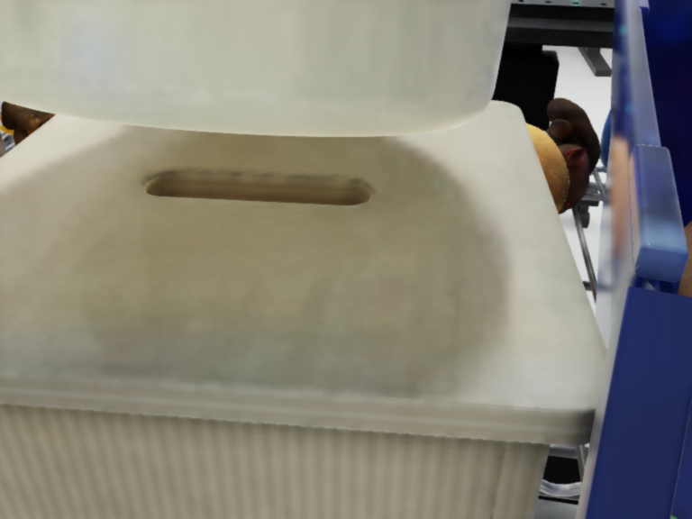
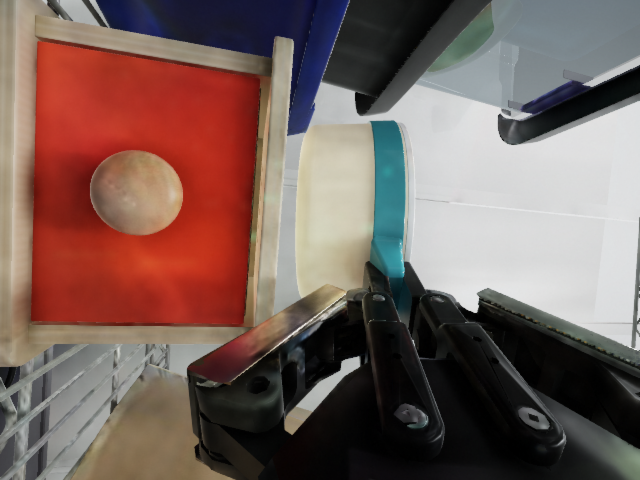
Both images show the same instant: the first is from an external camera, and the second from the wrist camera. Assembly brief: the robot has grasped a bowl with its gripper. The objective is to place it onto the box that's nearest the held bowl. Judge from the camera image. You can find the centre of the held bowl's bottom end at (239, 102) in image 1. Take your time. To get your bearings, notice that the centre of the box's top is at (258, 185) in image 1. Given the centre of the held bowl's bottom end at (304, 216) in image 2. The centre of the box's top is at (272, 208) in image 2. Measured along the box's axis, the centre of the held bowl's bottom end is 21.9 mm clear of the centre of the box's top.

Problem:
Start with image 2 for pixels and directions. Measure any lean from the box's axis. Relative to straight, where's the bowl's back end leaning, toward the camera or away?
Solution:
It's leaning toward the camera.
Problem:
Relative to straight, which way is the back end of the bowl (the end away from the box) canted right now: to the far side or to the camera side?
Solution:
Camera side
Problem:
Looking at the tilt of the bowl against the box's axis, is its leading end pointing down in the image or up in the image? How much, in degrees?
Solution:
down, 3°
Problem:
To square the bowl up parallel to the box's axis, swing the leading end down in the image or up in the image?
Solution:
up
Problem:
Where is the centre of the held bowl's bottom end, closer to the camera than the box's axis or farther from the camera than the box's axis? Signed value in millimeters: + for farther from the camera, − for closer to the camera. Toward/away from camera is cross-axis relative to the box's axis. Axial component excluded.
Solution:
-0.7
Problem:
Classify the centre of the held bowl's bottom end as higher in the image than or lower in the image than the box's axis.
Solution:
lower
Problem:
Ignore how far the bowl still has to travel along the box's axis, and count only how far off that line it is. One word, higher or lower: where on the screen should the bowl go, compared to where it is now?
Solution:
higher
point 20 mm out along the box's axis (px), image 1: (252, 111)
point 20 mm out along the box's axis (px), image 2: (301, 211)
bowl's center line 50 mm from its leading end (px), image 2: (376, 218)
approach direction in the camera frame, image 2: [-0.98, -0.07, -0.21]
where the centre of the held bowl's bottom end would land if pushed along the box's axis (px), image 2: (272, 213)
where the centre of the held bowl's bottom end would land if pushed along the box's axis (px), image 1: (245, 183)
